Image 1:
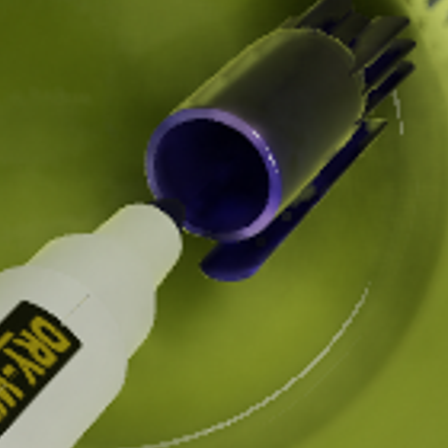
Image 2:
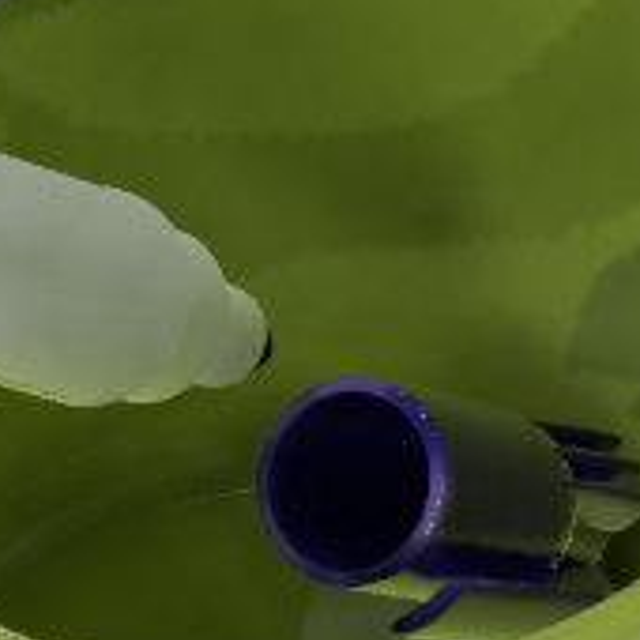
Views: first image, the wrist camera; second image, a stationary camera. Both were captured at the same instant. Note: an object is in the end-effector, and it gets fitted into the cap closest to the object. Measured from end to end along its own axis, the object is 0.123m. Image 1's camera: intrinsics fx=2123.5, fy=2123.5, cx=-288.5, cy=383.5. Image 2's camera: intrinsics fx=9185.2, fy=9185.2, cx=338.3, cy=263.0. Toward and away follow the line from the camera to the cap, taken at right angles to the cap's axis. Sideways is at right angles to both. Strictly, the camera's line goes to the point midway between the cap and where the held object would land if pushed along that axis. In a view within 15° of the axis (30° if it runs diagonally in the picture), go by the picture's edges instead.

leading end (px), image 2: x=263, y=350

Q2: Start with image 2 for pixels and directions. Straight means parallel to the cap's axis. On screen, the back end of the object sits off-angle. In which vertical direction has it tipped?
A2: Up

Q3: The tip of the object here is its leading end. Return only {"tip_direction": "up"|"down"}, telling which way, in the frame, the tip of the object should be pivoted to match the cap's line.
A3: {"tip_direction": "up"}
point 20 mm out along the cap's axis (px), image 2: x=224, y=456
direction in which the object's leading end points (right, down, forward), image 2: [0.40, 0.14, 0.91]
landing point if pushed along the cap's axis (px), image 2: x=374, y=374
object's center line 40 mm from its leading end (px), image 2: x=19, y=273

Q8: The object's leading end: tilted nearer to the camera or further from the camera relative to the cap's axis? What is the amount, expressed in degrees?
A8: further, 2 degrees

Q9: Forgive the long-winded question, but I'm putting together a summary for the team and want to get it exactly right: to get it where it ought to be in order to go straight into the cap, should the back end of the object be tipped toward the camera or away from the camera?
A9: Away
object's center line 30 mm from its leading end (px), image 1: x=39, y=351
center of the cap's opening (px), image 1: x=211, y=176
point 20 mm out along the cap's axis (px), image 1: x=122, y=260
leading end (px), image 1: x=177, y=204

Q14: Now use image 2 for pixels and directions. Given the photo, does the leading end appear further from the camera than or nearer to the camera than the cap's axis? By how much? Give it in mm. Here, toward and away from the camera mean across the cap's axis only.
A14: nearer, 0.3 mm
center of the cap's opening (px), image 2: x=348, y=480
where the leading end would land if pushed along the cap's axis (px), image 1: x=256, y=129

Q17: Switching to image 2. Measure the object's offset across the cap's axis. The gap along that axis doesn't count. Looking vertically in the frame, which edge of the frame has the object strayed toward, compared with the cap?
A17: The top edge

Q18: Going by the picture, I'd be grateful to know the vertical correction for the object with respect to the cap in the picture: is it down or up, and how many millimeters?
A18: Down, 8.0 mm
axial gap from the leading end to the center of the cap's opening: 18.0 mm

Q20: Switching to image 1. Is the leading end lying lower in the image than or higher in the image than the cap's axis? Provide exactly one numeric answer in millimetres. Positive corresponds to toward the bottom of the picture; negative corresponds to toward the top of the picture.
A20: -0.3

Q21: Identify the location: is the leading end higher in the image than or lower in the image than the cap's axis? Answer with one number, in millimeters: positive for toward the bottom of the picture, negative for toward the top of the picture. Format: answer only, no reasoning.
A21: -0.3
